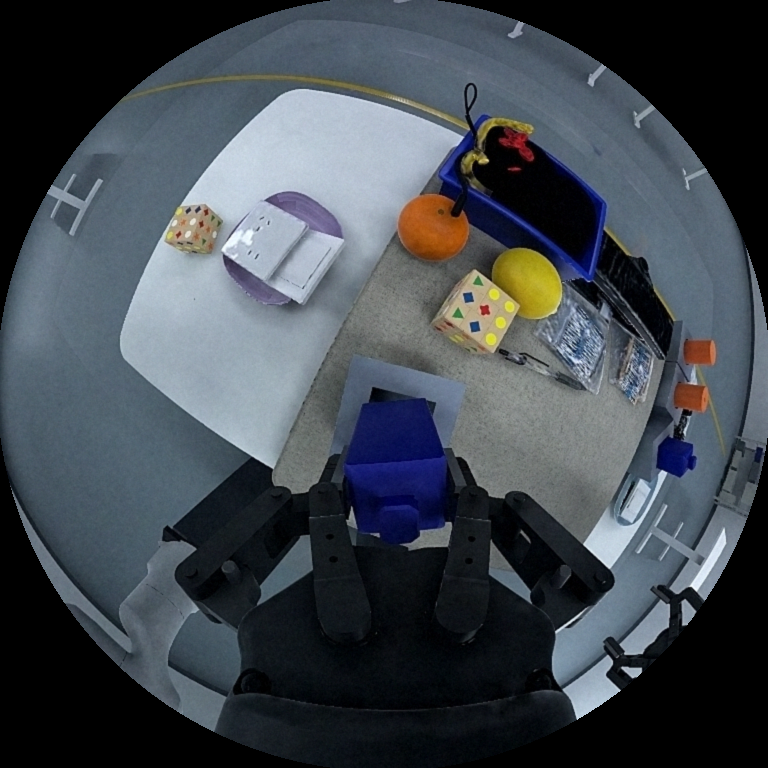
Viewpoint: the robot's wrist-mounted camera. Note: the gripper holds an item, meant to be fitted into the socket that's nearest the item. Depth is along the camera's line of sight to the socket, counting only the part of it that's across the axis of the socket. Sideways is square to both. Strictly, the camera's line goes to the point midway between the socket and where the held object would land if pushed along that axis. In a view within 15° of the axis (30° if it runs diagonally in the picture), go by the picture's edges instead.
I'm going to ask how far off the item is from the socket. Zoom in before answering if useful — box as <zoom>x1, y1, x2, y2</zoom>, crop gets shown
<zoom>280, 310, 530, 560</zoom>
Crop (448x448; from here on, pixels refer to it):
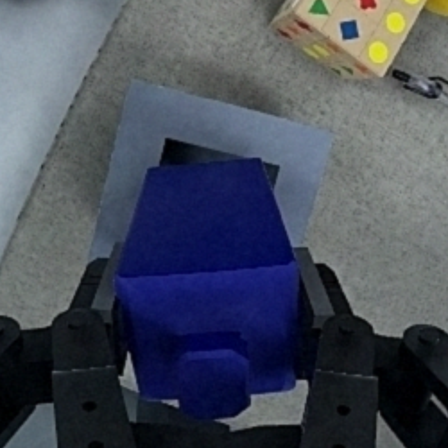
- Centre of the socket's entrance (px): (208, 208)
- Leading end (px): (209, 213)
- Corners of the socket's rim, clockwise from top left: (165, 136), (280, 165), (248, 274), (137, 250)
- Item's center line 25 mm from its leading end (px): (210, 244)
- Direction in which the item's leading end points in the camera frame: [0.03, -0.27, 0.96]
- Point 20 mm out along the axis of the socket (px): (213, 221)
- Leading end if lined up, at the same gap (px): (210, 213)
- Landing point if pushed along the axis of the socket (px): (207, 208)
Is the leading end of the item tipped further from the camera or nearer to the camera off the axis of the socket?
Nearer
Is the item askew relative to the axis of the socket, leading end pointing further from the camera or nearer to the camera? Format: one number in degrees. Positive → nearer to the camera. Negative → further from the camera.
8
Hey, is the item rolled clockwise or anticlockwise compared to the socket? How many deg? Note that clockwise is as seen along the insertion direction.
21° anticlockwise
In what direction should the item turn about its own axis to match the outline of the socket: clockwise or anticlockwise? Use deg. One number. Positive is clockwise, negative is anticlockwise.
21
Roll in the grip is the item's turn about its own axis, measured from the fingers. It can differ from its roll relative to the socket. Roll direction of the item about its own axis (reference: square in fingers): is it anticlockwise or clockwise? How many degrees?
7° anticlockwise
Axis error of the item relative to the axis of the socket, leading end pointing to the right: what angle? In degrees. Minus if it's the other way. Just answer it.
8
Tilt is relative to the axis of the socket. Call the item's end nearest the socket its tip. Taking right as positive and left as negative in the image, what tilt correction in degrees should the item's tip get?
-8°
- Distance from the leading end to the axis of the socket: 0.6 mm
